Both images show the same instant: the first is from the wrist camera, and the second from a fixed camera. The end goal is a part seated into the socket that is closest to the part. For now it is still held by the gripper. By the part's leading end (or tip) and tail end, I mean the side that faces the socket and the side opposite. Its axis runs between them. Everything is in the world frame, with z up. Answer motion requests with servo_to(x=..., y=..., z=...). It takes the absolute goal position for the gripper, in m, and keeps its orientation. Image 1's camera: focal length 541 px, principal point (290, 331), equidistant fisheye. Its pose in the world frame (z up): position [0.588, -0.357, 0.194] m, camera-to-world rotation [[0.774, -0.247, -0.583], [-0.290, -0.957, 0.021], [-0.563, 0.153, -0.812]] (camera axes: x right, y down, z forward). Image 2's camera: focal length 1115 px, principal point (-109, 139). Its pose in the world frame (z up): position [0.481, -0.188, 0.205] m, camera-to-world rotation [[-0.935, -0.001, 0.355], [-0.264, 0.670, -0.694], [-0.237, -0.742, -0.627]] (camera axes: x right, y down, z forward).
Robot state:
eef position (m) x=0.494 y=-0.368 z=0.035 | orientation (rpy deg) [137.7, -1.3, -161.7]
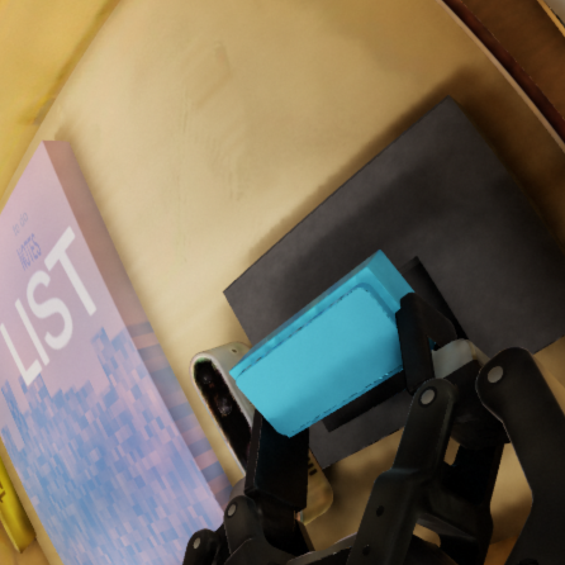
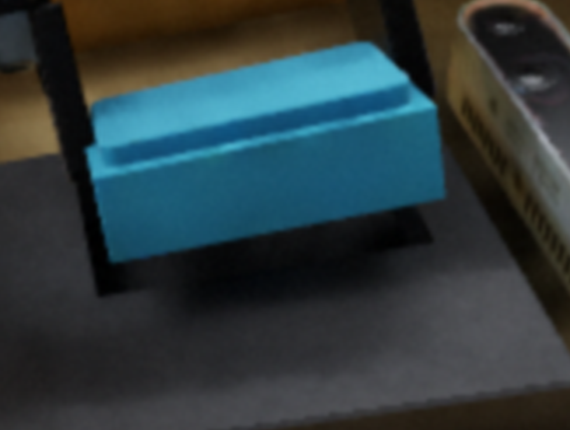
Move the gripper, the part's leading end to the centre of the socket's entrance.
servo_to(x=0.498, y=-0.376, z=0.023)
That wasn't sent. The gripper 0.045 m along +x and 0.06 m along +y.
servo_to(x=0.539, y=-0.308, z=0.035)
